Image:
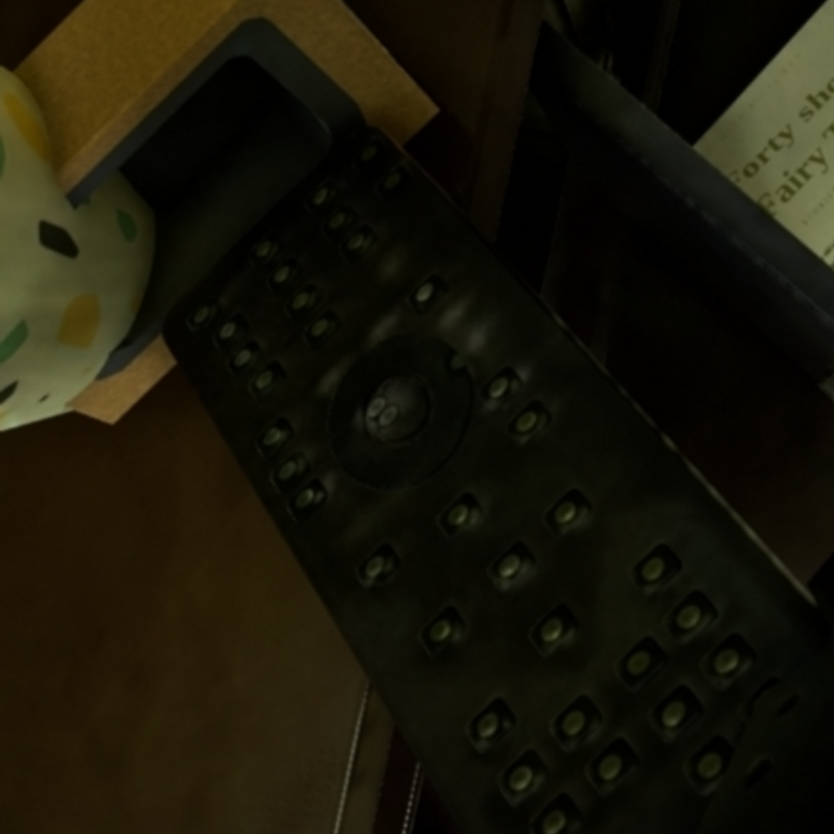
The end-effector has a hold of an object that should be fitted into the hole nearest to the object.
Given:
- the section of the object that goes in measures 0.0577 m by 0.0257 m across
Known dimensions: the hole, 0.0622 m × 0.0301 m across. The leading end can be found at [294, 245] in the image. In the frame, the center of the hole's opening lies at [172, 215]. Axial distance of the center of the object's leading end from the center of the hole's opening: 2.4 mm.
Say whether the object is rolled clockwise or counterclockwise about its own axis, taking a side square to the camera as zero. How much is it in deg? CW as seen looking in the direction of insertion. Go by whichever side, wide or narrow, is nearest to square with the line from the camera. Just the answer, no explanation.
12° counterclockwise

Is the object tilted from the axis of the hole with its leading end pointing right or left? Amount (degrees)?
1° left

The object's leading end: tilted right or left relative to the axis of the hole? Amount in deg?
1° left

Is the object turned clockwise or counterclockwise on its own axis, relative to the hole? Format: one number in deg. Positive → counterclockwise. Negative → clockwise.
-1

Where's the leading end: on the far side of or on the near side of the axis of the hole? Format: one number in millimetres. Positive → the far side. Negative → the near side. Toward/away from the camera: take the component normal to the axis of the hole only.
19.8

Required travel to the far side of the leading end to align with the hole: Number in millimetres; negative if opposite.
-19.8
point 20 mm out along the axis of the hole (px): [216, 284]
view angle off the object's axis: 46°
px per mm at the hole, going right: 5.7
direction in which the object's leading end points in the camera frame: [-0.58, -0.65, 0.50]
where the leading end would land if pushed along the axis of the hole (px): [289, 237]
